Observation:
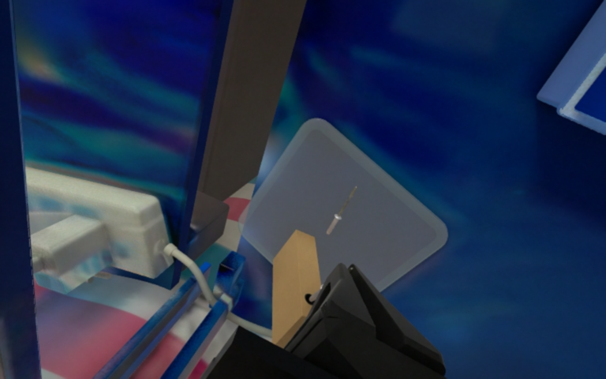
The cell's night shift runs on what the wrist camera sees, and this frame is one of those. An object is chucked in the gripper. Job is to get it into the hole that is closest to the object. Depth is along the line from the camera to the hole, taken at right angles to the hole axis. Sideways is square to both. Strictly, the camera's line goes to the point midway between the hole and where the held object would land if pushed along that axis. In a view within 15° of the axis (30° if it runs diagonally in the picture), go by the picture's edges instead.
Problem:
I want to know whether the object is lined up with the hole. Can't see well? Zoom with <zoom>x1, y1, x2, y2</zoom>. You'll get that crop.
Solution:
<zoom>260, 250, 360, 350</zoom>
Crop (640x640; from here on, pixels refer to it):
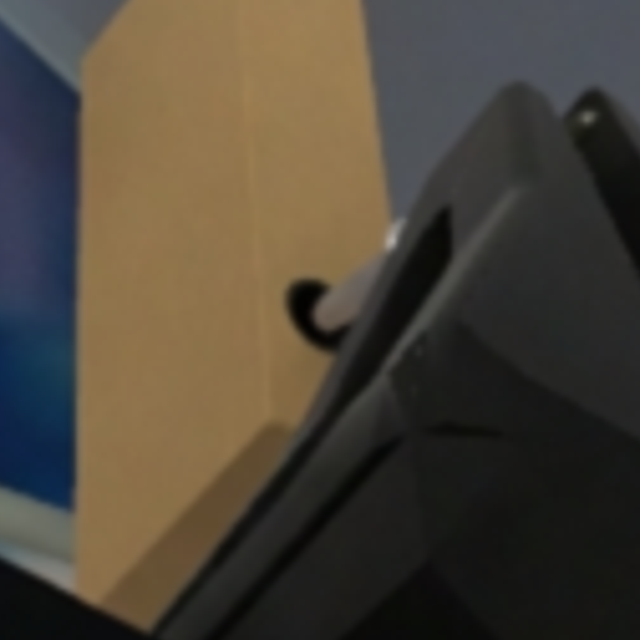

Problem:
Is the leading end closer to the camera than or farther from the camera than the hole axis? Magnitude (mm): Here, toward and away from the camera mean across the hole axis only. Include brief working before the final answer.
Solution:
Leading end at [322, 319], hole at [322, 315]
Gap along the axis ≈ 2.3 mm
Pushed straight in, it lands at [310, 332]
Its miss has a component of 20.4 px closer to the camera
Scale that way ≈ 6.63 px/mm
Offset = 20.4 / 6.63 = 3.1 mm
So: closer, 3.1 mm

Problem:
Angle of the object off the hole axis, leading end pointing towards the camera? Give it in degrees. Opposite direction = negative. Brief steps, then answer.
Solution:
If it were straight, the object would be seen about 50° from end-on
It's seen about 38° from end-on
Its tail end leans 50 - 38 = 12° closer to the camera, so its leading end points farther from the camera
So: -12

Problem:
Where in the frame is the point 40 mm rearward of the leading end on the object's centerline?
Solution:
[550, 147]

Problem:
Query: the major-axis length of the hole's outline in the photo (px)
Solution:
74 px

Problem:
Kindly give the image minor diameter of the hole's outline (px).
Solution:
47 px

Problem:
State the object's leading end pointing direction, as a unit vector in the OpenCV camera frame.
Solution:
[-0.49, 0.59, 0.65]

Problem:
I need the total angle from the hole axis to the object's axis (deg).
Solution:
14°
